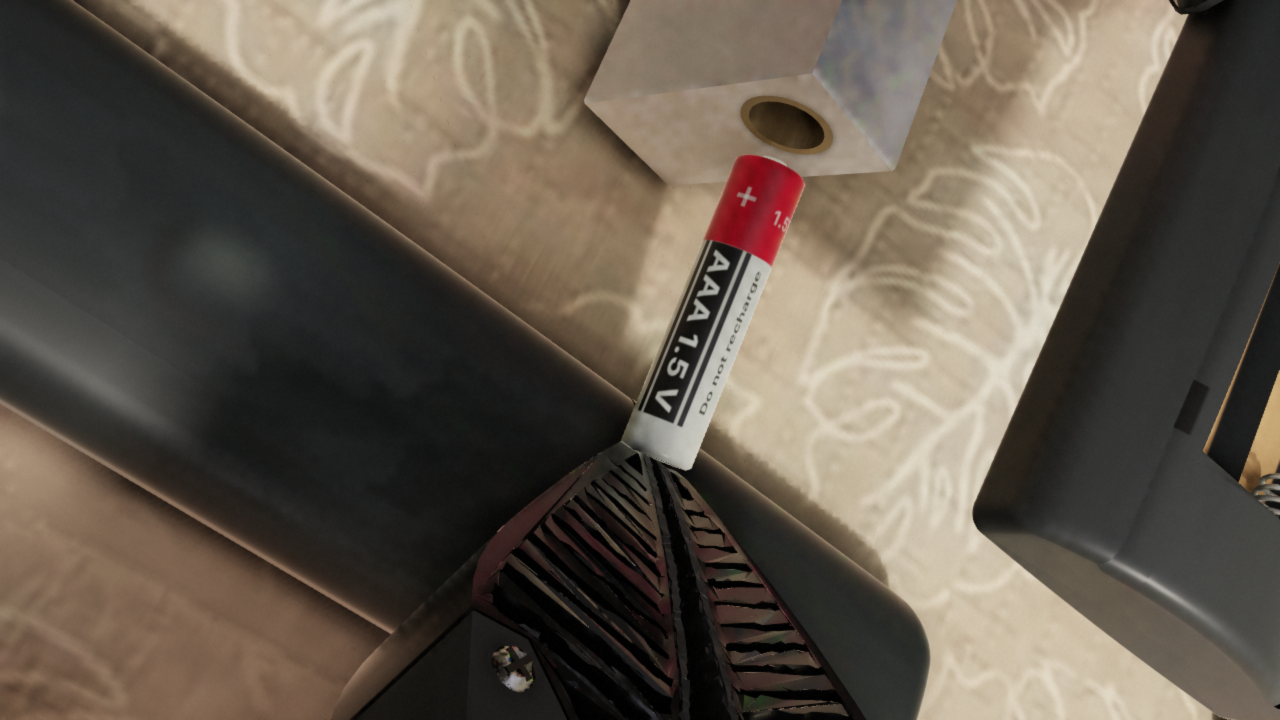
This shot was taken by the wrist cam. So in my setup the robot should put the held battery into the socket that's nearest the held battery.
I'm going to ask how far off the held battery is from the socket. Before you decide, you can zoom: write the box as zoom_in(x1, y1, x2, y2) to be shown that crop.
zoom_in(570, 0, 1000, 430)
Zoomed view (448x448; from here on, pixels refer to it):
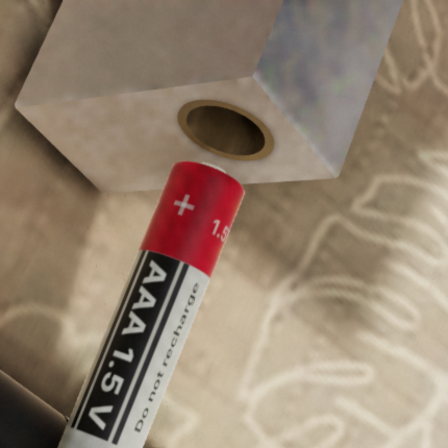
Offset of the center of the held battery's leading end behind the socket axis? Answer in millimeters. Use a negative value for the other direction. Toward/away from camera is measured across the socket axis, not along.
-3.8
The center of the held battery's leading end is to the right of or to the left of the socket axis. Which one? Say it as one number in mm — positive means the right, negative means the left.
+0.3
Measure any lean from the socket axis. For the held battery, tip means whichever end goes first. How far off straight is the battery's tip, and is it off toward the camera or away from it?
14°, toward the camera
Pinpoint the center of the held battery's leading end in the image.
[213, 168]
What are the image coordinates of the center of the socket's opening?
[225, 131]
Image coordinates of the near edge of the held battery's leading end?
[216, 158]
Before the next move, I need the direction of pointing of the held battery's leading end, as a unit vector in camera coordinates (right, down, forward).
[0.38, -0.92, 0.08]
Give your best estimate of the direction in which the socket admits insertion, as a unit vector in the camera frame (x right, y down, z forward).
[0.37, -0.88, 0.32]
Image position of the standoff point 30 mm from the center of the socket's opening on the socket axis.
[149, 319]
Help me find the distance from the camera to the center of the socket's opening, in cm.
18.9 cm
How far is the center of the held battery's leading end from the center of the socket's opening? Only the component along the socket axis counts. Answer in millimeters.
8.1 mm
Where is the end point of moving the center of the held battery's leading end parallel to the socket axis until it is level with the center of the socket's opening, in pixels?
[233, 118]
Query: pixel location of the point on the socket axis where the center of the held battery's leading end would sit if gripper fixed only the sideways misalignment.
[205, 180]
